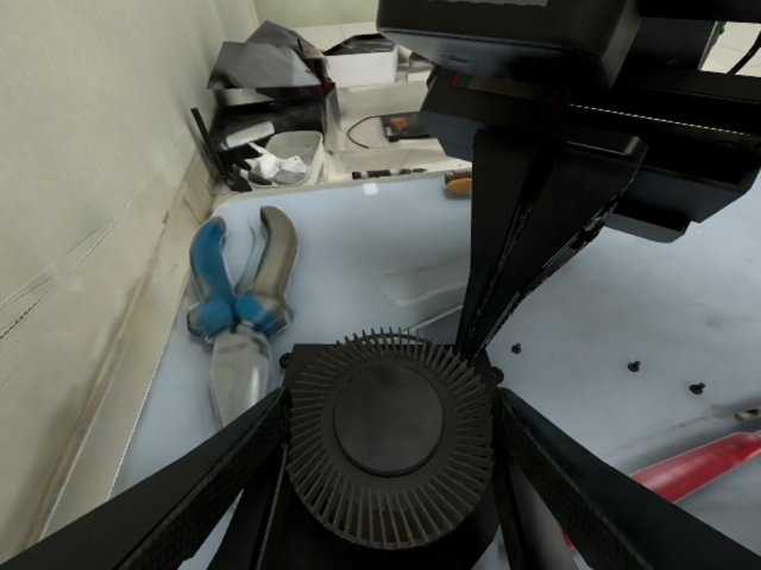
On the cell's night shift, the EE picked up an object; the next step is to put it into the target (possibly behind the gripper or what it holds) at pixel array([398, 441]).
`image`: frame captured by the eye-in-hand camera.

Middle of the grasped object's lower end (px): (388, 420)
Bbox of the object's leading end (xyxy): [284, 334, 495, 549]
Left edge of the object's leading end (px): (285, 427)
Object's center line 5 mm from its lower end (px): (388, 412)
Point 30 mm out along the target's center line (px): (396, 407)
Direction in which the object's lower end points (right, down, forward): [0.04, 0.69, 0.73]
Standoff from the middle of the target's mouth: 28.4 mm
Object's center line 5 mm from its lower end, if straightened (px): (388, 413)
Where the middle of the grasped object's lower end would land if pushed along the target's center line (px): (391, 450)

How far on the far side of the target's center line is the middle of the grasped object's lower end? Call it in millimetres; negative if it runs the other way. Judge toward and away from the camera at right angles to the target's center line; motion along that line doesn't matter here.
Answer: -2.8

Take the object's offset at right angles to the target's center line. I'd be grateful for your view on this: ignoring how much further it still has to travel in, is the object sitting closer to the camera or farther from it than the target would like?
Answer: closer
